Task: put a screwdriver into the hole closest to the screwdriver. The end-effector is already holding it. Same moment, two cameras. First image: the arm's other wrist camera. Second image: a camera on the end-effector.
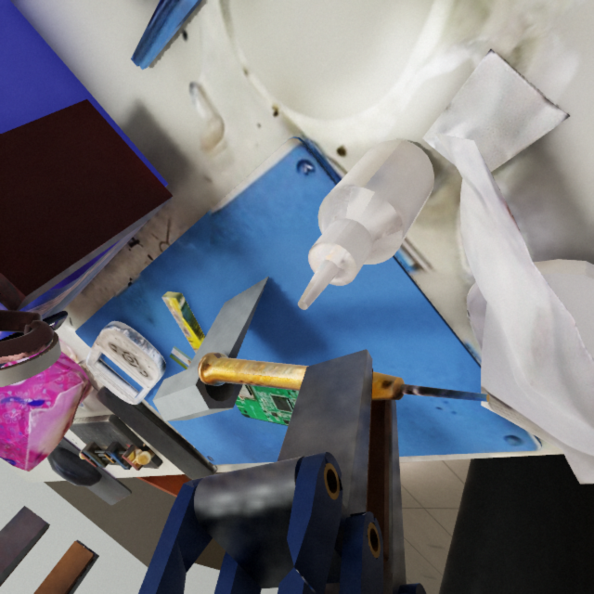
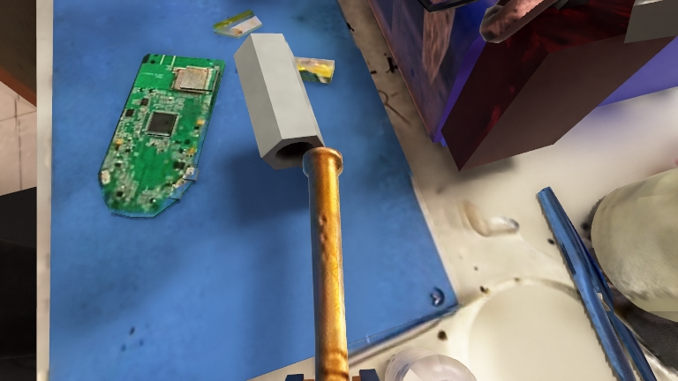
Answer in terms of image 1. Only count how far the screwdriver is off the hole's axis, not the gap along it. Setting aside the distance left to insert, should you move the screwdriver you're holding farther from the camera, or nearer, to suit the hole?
Farther
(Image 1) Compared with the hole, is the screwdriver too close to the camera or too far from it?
Too close
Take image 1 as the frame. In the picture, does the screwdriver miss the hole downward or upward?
It misses upward in the picture.
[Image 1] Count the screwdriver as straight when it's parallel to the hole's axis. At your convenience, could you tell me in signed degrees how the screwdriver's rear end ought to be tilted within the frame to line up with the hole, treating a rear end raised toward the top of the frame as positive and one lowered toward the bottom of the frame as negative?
+16°
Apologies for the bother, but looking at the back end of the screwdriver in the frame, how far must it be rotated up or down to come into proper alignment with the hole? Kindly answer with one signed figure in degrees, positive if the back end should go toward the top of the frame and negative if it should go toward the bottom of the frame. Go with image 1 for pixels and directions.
+16°
